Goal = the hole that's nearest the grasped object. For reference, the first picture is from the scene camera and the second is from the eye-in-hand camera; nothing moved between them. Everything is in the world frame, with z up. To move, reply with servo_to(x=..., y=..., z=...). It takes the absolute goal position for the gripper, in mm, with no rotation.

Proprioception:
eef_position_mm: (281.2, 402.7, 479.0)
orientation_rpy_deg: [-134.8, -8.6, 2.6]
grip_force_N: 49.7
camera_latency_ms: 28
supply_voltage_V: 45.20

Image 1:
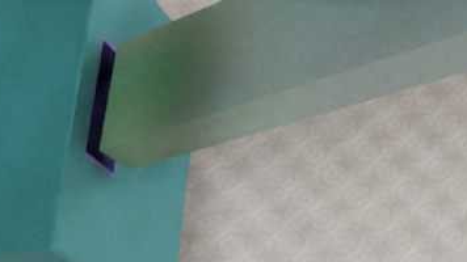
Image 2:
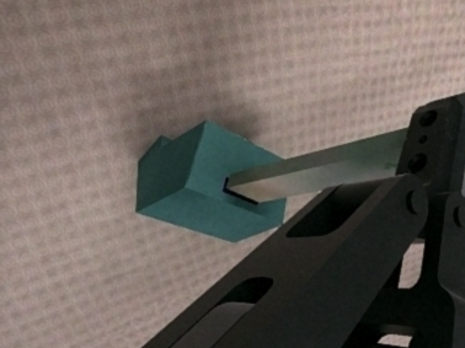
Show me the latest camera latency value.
28 ms
